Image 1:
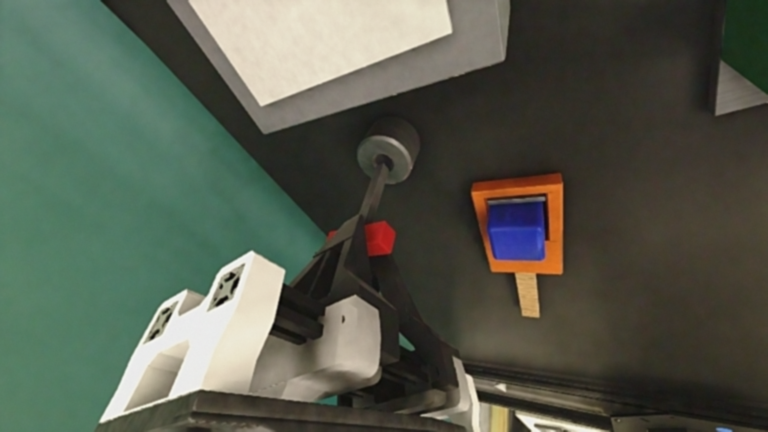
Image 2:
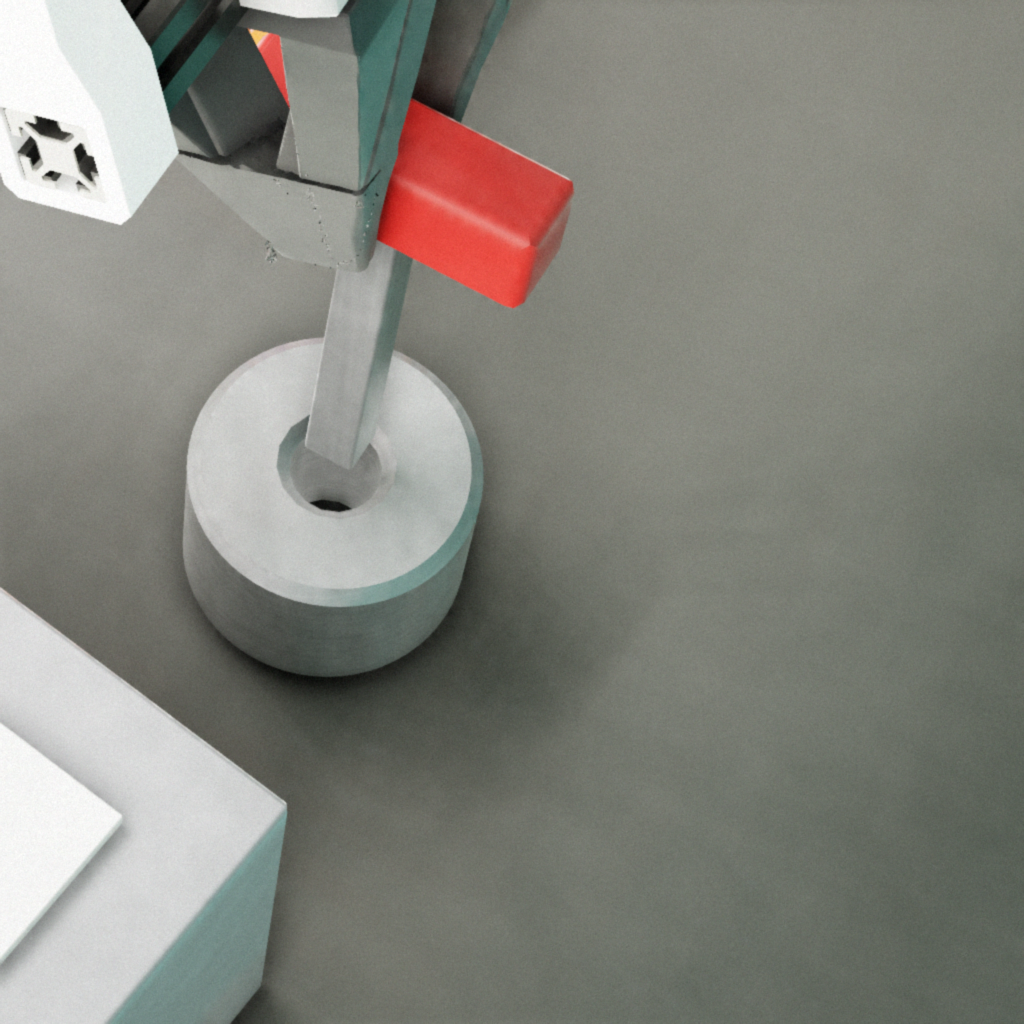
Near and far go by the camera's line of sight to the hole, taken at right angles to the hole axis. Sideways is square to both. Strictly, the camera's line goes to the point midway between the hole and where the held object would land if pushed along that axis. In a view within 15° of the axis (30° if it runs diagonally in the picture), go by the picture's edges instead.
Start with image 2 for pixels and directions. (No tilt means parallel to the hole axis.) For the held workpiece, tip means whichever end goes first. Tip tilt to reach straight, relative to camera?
8° away from the camera.
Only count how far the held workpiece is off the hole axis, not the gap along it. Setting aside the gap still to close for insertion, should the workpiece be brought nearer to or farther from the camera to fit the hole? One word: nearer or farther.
nearer
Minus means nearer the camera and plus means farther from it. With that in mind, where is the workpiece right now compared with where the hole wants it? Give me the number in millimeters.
+1.6 mm
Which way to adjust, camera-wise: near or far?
Near.
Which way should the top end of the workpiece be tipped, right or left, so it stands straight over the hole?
It should be tipped left.
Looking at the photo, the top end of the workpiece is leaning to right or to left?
right
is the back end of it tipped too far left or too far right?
right
